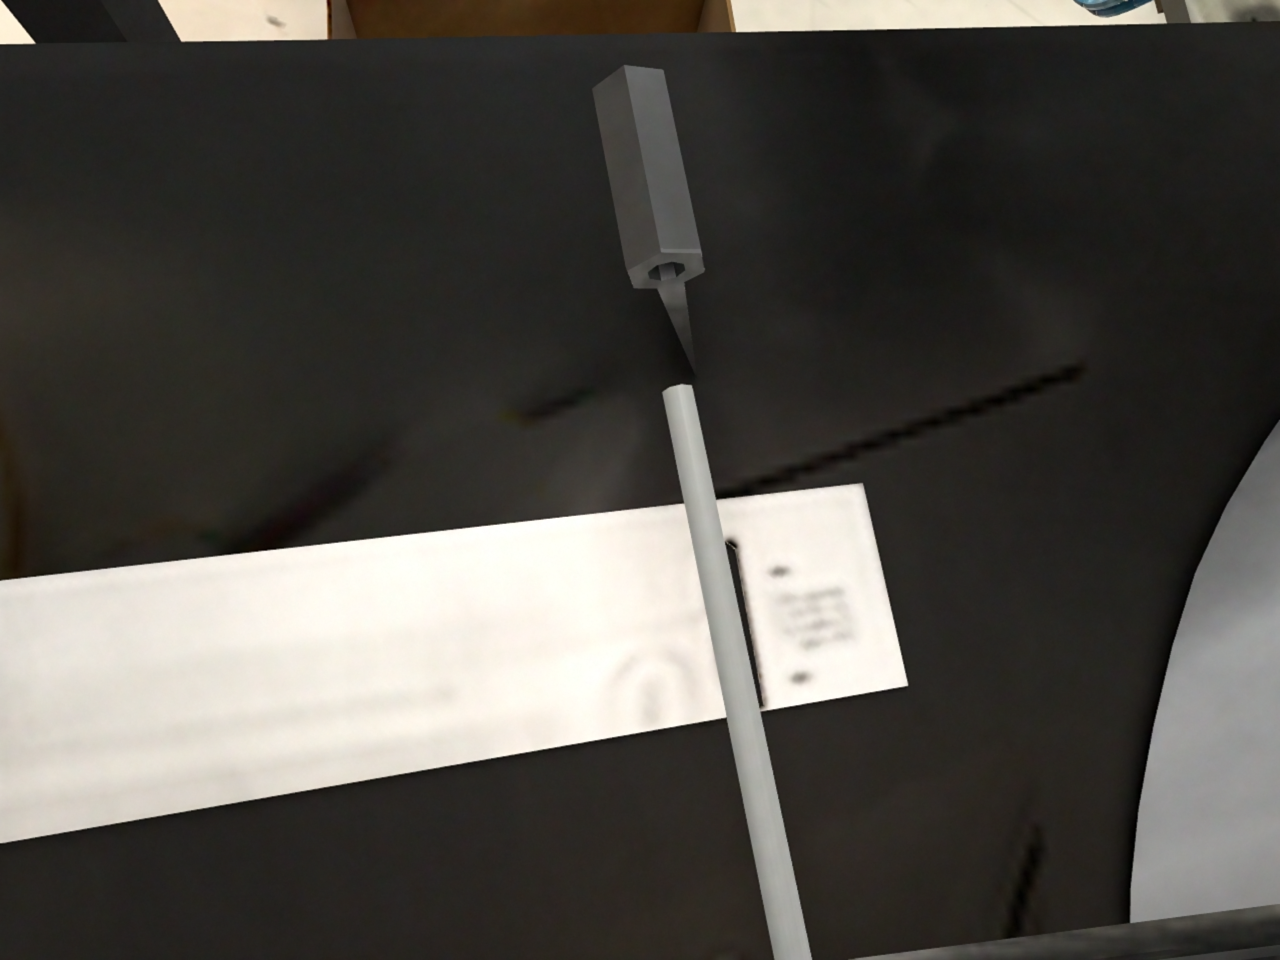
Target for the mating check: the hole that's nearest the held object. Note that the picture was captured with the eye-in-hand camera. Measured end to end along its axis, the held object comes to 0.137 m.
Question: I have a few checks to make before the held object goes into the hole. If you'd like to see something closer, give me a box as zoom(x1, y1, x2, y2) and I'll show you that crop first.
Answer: zoom(300, 90, 870, 660)
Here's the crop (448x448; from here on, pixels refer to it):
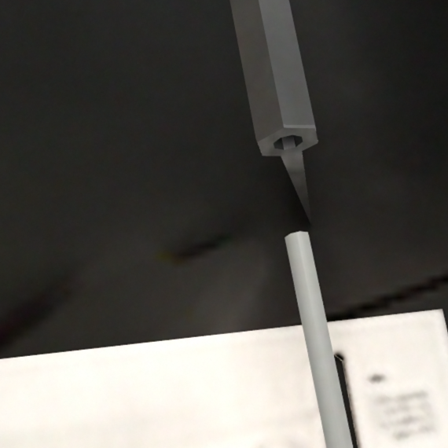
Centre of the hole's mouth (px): (288,142)
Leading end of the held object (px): (296,236)
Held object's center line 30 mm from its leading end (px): (329,398)
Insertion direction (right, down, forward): [-0.18, -0.96, 0.20]
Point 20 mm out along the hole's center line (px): (306,235)
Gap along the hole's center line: 22.8 mm
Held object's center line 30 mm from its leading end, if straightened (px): (328,400)
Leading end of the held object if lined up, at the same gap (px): (309,248)

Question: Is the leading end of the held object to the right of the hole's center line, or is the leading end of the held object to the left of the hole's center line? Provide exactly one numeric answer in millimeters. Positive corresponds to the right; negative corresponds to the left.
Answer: -1.9

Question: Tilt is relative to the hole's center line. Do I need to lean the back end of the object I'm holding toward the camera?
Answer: No.

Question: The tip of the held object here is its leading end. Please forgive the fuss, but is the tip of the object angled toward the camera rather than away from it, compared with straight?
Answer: No

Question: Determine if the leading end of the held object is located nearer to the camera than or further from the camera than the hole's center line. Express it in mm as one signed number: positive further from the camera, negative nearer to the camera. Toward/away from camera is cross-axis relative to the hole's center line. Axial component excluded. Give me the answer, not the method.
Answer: -9.5

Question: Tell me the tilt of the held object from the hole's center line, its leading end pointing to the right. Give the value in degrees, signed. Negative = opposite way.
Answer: 0

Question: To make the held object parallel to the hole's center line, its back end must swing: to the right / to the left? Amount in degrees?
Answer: 0°
